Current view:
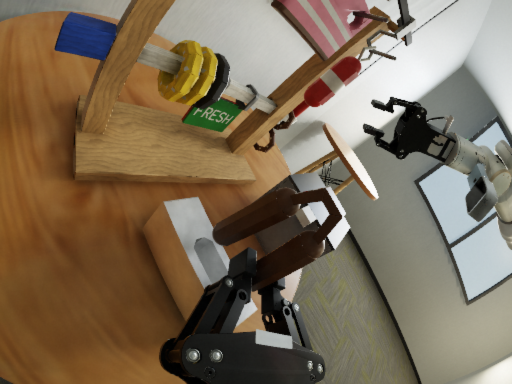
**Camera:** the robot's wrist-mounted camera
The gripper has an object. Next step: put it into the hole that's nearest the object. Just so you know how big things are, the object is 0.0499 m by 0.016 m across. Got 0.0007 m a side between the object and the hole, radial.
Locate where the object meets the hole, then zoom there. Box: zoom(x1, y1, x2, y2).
zoom(130, 144, 370, 384)
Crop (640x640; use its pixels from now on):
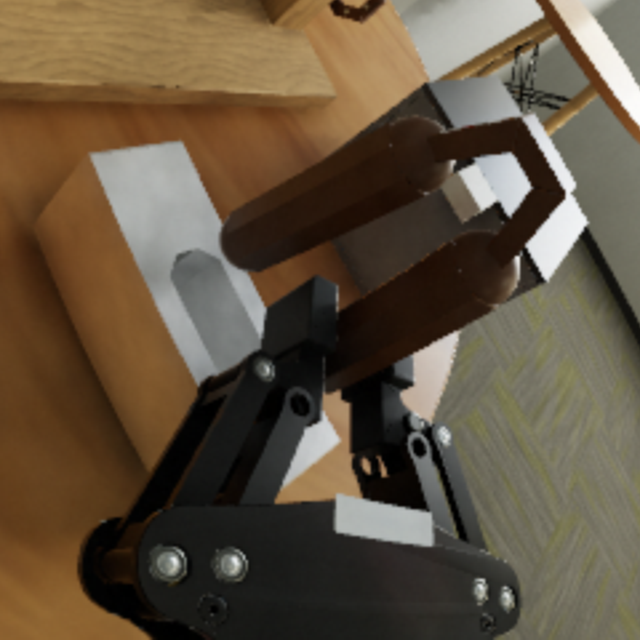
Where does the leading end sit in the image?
(263, 311)
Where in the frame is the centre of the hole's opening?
(233, 341)
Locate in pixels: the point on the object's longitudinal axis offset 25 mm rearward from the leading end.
(333, 275)
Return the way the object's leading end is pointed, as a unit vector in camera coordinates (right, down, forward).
[-0.70, 0.51, 0.50]
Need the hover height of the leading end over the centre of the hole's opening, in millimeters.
6.8 mm
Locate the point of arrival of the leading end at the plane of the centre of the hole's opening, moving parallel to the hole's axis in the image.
(248, 320)
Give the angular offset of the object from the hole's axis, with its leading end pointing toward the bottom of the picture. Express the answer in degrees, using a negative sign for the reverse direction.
-1
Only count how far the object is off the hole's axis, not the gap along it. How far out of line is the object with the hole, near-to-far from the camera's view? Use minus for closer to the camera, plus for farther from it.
+7.8 mm
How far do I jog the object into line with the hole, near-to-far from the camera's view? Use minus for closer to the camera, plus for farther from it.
-7.8 mm
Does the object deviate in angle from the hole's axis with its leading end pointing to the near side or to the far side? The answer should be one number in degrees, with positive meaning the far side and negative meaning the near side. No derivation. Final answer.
-2
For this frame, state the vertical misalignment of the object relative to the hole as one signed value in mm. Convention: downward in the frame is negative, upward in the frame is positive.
+3.0 mm
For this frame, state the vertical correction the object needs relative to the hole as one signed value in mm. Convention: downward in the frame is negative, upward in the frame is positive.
-3.0 mm
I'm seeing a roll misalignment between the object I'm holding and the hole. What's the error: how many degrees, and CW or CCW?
2° CCW
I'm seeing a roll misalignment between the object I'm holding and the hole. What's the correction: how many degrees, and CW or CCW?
2° CW
